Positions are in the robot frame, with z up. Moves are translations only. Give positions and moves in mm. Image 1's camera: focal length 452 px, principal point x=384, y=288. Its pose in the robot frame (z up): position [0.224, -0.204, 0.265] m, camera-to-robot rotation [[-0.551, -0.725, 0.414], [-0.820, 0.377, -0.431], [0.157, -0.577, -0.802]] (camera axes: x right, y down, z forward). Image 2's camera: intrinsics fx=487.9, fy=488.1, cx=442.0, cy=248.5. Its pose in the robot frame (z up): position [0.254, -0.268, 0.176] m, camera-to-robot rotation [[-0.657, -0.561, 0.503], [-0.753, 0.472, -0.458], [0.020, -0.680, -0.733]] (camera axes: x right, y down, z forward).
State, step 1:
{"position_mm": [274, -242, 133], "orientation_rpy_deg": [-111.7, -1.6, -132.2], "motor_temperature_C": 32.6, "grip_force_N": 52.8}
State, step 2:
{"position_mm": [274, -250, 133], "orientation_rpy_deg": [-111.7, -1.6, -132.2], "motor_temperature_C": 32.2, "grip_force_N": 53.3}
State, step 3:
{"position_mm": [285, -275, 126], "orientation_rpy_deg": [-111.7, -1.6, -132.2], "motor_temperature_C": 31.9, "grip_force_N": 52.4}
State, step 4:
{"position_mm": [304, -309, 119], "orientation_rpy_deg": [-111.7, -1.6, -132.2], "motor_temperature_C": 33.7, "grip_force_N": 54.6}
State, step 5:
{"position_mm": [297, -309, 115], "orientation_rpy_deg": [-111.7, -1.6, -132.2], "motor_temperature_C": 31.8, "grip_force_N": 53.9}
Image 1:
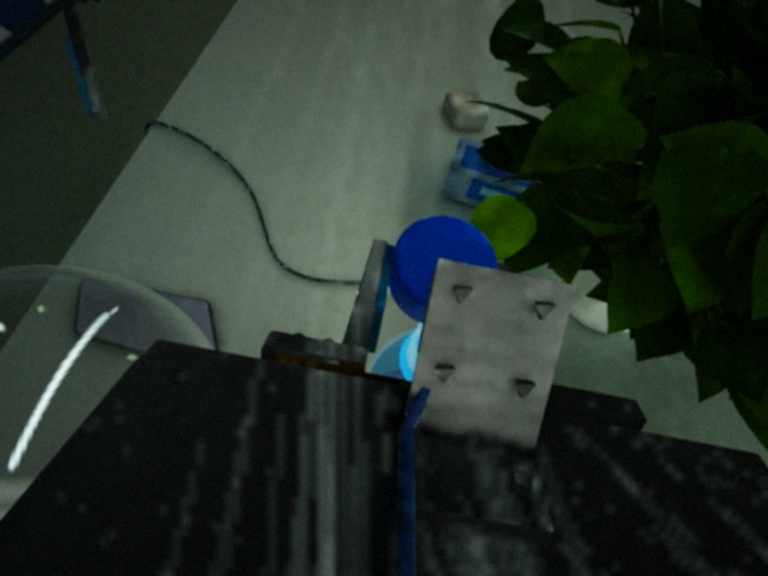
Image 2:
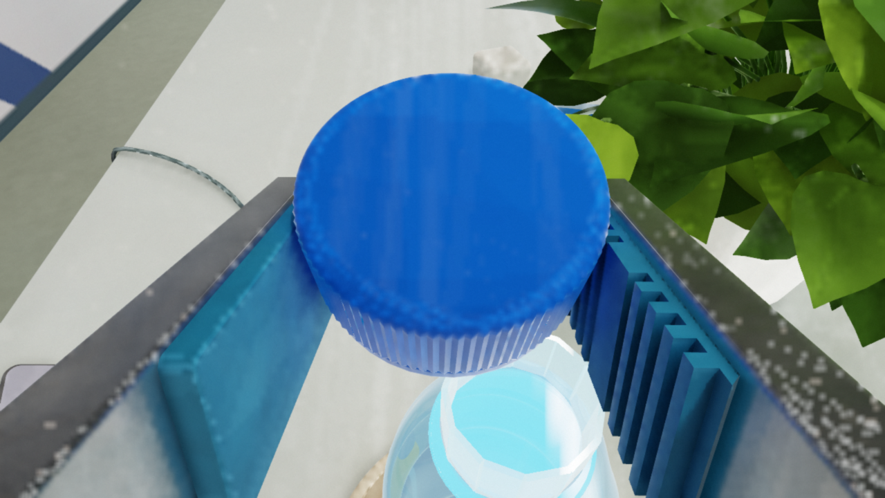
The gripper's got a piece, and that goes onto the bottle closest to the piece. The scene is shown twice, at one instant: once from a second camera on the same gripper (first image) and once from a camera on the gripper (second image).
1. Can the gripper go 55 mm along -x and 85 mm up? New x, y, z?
[242, -309, 200]
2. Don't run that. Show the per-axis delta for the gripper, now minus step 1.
[23, -67, -18]
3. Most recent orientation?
[-111.7, -1.6, -132.2]
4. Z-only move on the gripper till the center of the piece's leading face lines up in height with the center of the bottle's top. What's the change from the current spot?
[0, 0, -40]
